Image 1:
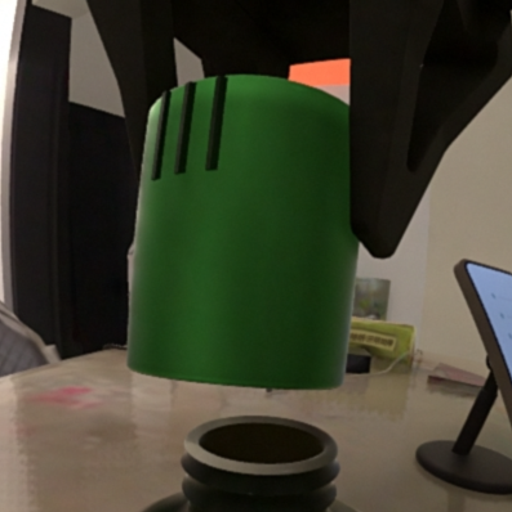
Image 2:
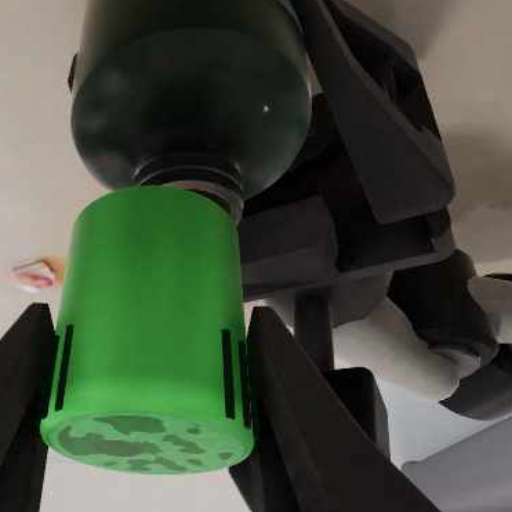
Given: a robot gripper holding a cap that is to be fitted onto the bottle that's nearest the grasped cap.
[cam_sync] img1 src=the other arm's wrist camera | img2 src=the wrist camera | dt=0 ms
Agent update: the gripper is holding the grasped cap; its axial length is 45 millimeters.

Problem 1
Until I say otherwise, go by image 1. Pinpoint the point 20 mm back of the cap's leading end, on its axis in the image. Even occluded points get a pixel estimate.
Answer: (245, 256)
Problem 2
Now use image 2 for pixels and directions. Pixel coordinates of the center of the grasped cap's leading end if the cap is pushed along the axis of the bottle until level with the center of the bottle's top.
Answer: (154, 210)
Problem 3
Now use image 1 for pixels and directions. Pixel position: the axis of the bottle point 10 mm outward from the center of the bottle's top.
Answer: (264, 376)
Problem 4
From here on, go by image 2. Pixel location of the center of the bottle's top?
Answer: (186, 218)
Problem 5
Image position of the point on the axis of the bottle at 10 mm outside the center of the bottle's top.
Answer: (186, 255)
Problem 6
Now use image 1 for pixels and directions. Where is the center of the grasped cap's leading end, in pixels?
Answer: (235, 372)
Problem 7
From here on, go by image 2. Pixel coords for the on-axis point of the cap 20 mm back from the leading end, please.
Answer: (149, 322)
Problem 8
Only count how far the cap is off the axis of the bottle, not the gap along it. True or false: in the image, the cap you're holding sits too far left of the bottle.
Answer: True
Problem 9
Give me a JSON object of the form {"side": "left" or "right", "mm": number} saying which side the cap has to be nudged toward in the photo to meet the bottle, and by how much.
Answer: {"side": "right", "mm": 8}
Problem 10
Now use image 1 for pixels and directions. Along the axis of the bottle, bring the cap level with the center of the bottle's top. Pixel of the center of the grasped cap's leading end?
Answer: (233, 422)
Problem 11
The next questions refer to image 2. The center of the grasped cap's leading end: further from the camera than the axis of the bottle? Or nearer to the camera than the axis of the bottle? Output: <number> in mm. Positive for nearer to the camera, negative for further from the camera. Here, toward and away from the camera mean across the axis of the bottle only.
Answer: 3
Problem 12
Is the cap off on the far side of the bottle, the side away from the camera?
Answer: No
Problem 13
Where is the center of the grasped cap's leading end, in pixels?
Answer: (153, 244)
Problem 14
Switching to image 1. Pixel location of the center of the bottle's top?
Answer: (261, 436)
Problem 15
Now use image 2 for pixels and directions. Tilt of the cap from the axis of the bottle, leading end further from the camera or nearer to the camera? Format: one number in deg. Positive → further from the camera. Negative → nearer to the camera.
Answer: 7
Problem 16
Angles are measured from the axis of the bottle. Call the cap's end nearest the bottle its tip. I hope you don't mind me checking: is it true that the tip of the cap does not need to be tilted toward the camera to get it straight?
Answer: No
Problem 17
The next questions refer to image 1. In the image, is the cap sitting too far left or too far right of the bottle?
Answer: Left
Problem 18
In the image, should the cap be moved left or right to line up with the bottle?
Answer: Right
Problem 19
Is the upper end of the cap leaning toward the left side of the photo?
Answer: No
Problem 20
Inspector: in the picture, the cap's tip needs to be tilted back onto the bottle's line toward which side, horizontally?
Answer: Right
